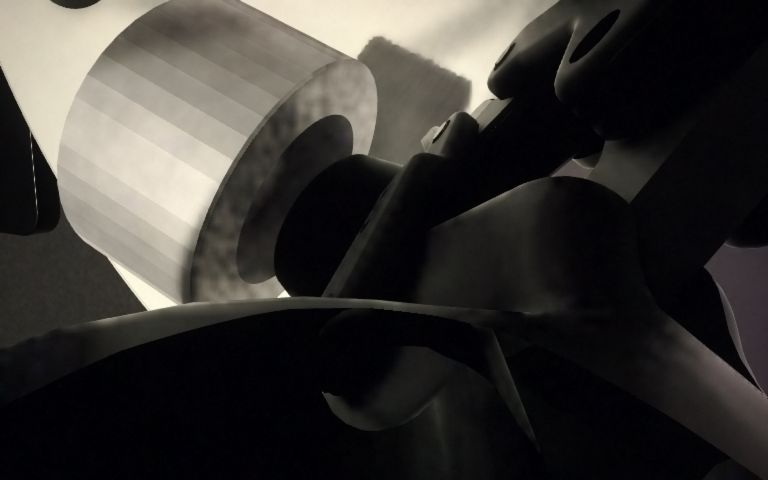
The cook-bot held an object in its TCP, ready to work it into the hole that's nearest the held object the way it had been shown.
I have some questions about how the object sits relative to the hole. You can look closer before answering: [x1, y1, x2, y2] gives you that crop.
[130, 0, 480, 350]
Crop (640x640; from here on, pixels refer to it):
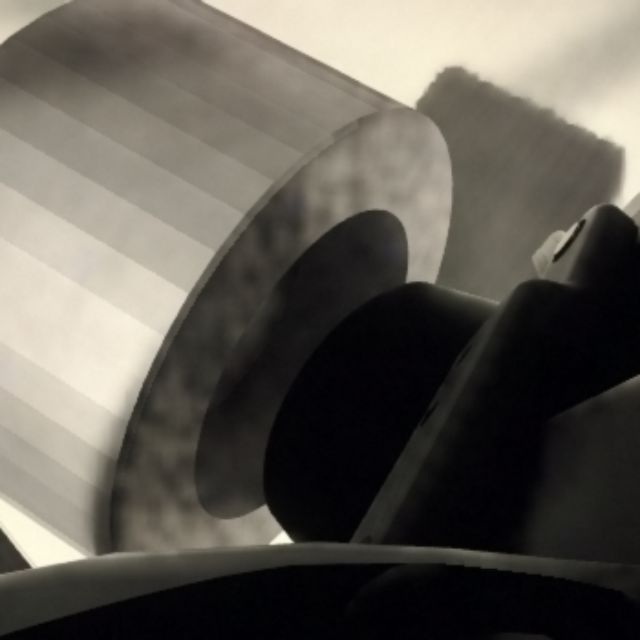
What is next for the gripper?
Tilt the object's rear end 2.8° toward the top of the picture and 10.7° further from the camera, pivoting on its leading end. Shift the object 0.9 mm toward the top of the picture and 3.4 mm nearer to the camera. Then push it straight in.
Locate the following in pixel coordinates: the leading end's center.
(364, 407)
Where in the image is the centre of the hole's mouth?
(313, 370)
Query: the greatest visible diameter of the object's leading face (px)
285 px
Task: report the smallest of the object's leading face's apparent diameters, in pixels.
135 px
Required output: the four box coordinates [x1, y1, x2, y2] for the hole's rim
[195, 209, 408, 518]
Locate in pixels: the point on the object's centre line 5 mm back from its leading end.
(386, 422)
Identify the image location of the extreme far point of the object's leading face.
(413, 437)
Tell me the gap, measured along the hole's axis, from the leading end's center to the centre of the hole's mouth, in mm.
9.8 mm
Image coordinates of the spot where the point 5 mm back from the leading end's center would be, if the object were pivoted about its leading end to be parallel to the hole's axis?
(389, 421)
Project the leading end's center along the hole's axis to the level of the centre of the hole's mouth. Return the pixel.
(316, 378)
